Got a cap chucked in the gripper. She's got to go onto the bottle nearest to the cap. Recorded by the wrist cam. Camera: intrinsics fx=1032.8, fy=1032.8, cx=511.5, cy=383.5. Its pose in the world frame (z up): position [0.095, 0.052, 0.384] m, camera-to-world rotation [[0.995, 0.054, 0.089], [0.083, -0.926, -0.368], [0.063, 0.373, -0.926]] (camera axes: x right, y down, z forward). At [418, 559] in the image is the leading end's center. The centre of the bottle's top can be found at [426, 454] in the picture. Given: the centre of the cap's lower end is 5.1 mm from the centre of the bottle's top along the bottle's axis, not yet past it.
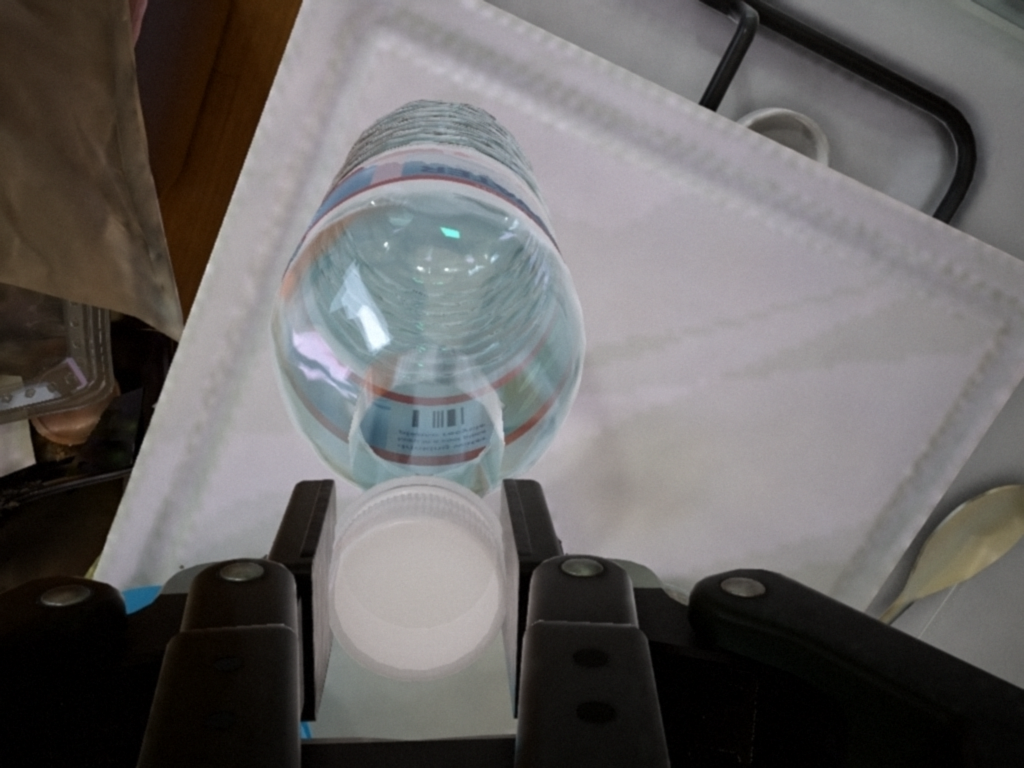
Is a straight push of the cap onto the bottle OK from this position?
No. Tilt the cap's rear end 7° further from the camera, pivoting on its leading end. Move the cap 0.6 mm to the right and 16.1 mm nearer to the camera. Then push it straight on.
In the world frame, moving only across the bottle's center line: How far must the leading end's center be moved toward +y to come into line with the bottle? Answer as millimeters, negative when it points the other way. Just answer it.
16.1
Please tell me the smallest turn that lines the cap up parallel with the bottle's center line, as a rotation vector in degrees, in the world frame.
[7, 0, 0]
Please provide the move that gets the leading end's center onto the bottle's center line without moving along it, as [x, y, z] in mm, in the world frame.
[0.3, 16.1, 0.0]
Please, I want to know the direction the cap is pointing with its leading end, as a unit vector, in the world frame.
[0.01, -0.13, -0.99]
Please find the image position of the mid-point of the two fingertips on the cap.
[418, 537]
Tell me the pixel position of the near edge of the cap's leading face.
[421, 474]
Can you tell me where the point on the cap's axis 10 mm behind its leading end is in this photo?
[417, 587]
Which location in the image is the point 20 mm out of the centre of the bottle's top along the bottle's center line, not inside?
[424, 516]
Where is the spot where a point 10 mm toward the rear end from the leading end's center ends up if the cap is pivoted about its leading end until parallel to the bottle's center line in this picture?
[417, 595]
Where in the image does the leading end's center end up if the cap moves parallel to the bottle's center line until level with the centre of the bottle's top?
[419, 543]
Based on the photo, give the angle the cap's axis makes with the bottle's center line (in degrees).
7
